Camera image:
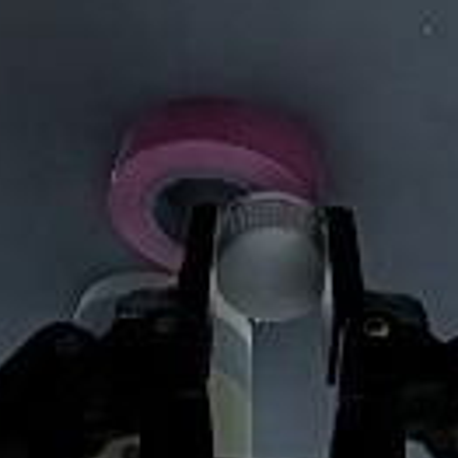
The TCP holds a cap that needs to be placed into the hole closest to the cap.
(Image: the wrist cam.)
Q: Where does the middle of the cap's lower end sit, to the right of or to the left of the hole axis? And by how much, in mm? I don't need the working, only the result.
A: 15 mm right
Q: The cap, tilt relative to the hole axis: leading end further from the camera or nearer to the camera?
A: further
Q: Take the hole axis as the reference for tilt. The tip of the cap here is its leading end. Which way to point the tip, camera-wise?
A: Toward the camera.
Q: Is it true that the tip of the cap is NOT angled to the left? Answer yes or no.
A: no
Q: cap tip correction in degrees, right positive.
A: 4
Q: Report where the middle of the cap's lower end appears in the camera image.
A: (271, 239)
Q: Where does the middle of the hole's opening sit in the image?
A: (210, 218)
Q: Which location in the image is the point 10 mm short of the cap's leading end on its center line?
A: (271, 262)
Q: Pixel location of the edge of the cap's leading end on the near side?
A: (280, 189)
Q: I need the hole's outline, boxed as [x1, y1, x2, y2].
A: [152, 176, 270, 255]
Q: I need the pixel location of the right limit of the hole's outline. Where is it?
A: (270, 228)
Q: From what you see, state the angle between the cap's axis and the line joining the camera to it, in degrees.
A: 31
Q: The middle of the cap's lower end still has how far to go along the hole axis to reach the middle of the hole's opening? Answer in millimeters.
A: 5 mm
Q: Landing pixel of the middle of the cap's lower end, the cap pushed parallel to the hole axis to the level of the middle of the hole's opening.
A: (273, 223)
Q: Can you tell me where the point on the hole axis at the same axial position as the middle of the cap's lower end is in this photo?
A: (207, 234)
